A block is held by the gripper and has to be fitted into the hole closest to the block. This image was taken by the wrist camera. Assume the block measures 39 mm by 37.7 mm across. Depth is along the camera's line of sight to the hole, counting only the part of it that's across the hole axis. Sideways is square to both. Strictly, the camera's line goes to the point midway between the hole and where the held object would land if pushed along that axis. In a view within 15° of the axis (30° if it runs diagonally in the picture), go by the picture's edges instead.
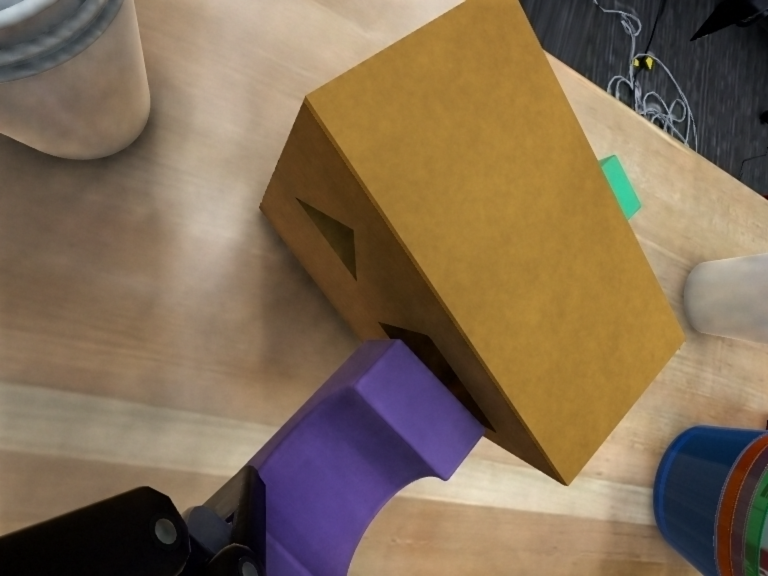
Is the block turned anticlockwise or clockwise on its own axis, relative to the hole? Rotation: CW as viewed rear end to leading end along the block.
anticlockwise
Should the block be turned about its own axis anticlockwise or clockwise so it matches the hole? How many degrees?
10° clockwise
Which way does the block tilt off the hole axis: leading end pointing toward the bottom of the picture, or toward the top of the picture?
up
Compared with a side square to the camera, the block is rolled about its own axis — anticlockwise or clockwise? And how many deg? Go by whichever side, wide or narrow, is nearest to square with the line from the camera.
19° clockwise
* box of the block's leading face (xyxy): [367, 336, 489, 430]
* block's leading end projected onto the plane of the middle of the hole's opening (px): (430, 368)
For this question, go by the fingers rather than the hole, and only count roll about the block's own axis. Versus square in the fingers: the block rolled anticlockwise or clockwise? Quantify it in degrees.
9° anticlockwise
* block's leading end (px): (420, 378)
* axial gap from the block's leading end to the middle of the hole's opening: 5.0 mm
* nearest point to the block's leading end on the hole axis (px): (420, 381)
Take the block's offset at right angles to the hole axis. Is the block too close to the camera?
Yes.
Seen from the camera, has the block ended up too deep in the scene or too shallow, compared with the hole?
Too shallow
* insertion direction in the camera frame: [0.74, -0.61, 0.28]
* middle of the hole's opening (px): (431, 371)
